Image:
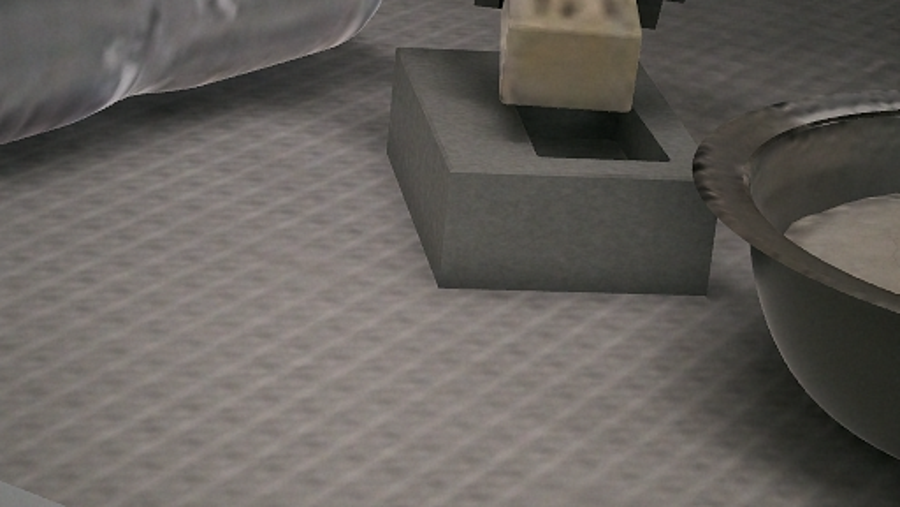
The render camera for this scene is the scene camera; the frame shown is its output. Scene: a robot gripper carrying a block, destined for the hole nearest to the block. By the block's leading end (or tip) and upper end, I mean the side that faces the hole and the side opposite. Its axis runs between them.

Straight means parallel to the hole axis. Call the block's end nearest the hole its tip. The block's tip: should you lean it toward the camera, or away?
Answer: toward
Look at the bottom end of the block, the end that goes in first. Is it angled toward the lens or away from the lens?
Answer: away
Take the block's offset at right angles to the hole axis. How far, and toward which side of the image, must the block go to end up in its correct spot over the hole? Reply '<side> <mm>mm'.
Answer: right 6mm
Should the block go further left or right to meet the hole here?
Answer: right
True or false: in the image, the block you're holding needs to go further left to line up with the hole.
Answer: False
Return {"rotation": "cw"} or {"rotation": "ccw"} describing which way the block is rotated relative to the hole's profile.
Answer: {"rotation": "cw"}
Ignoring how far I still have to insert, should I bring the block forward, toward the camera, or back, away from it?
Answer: I should bring it forward.
